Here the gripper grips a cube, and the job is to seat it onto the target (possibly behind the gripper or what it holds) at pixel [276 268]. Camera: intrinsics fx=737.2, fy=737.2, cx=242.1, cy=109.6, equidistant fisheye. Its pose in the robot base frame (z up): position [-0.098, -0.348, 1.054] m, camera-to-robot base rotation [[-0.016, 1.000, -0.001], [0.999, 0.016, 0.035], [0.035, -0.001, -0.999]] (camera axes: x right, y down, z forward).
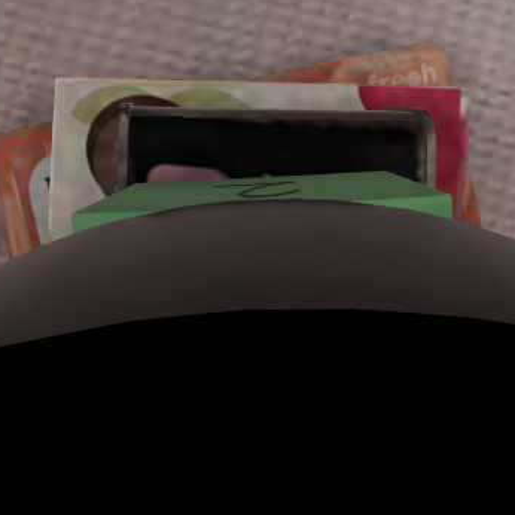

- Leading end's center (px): (266, 302)
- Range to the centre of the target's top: 20.6 cm
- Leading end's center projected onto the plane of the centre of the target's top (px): (265, 299)
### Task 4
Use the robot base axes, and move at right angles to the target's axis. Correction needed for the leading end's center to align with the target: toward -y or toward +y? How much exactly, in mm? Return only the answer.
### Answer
3 mm +y
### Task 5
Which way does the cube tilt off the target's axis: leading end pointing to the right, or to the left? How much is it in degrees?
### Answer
3° right
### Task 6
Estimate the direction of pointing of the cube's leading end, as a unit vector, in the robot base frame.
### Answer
[0.02, 0.06, -1.00]
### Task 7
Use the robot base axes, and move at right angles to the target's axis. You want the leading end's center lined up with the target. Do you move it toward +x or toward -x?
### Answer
-x
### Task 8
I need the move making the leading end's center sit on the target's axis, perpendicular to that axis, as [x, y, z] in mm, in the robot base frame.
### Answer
[-8.9, 2.6, 0.0]
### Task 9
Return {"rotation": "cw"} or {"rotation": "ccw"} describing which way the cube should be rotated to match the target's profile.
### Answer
{"rotation": "cw"}
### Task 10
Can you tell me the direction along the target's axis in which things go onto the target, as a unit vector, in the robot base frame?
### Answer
[0.00, 0.00, -1.00]
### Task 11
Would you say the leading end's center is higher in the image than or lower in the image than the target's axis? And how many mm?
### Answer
9 mm lower
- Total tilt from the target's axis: 3°
